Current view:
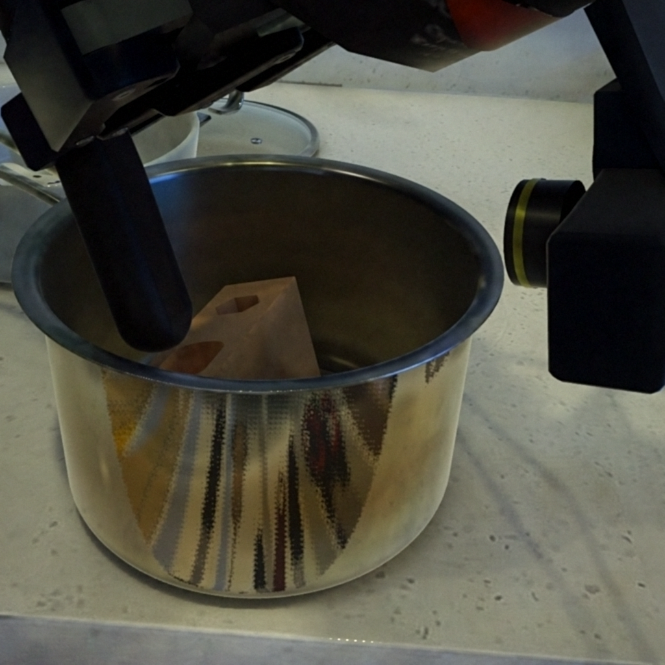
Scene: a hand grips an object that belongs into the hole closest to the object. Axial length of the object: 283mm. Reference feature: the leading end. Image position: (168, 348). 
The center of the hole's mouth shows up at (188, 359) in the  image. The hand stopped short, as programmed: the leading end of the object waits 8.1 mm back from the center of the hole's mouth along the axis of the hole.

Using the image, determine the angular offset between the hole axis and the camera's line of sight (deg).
69

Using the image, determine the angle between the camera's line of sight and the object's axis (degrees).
73

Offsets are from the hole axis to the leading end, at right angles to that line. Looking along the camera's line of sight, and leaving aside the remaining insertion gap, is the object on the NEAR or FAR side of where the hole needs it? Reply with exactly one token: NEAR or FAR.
NEAR

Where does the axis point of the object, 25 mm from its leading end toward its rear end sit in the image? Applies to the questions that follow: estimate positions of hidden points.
(142, 282)

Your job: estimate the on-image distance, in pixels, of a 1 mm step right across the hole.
2.8

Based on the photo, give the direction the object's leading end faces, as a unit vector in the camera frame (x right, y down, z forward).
[0.29, 0.90, 0.34]

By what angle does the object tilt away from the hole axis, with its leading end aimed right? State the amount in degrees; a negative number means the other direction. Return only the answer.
3

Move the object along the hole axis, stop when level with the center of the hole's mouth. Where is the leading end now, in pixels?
(174, 368)

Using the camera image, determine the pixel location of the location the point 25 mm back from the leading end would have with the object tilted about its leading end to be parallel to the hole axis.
(146, 282)
